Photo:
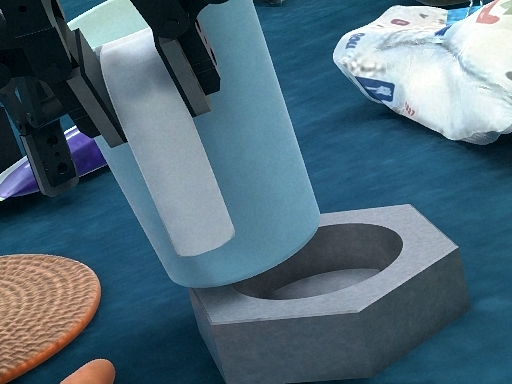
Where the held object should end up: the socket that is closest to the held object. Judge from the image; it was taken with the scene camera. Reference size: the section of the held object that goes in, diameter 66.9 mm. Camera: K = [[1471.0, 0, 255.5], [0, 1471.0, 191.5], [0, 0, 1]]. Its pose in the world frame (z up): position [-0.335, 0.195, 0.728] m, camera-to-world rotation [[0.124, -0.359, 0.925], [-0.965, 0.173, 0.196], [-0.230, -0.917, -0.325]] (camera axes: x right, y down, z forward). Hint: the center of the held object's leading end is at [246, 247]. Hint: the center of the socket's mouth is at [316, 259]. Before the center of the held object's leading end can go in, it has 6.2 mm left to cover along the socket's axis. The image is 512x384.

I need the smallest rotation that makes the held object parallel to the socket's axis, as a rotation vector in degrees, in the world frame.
[8, 3, 0]
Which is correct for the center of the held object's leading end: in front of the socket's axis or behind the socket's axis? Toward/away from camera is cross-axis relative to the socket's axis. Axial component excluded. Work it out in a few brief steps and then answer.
Lower end at [246, 247], socket at [316, 259]
Gap along the axis ≈ 6.2 mm
Pushed straight in, it lands at [249, 261]
Its miss has a component of 14.2 px away from the viewer
Scale that way ≈ 0.95 px/mm
Offset = 14.2 / 0.95 = 14.9 mm
=> behind
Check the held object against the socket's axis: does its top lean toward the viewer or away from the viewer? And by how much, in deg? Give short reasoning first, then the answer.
If it were straight, the held object would be seen about 69° from end-on
It's seen about 68° from end-on
Its top leans 69 - 68 = 1° toward the viewer, so its lower end points away from the viewer
=> toward, 1°
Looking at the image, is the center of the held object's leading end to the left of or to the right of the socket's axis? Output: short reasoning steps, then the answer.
Lower end at [246, 247], socket at [316, 259]
Gap along the axis ≈ 6.2 mm
Pushed straight in, it lands at [249, 261]
Its miss has a component of 65.0 px to the left
Scale that way ≈ 2.56 px/mm
Offset = 65.0 / 2.56 = 25.4 mm
=> left
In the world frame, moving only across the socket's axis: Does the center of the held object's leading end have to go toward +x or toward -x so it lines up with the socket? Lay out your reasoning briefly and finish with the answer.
Move to the right ≈ 25.4 mm, along [0.20, -0.98, 0.00]
Move away from the viewer ≈ -14.9 mm, along [0.98, 0.20, 0.00]
x: 25.4 × 0.2 + -14.9 × 0.98 = -9.5 mm
=> -x
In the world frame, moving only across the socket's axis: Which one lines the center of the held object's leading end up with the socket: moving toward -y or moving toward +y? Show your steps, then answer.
Move to the right ≈ 25.4 mm, along [0.20, -0.98, 0.00]
Move away from the viewer ≈ -14.9 mm, along [0.98, 0.20, 0.00]
y: 25.4 × -0.98 + -14.9 × 0.2 = -27.9 mm
=> -y
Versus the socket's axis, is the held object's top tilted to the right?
no
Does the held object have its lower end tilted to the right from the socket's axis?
yes
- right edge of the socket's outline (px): [402, 238]
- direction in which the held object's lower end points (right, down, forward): [0.36, 0.87, 0.34]
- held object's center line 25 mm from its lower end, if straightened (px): [231, 189]
